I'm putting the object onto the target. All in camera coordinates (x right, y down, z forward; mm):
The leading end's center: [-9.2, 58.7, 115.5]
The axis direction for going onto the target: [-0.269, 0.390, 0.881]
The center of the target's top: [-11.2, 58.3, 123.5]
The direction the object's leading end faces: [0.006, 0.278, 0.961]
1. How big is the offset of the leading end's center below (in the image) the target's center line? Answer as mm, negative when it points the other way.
3.7
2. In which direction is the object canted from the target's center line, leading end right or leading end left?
Right
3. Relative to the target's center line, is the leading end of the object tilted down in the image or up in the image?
Up
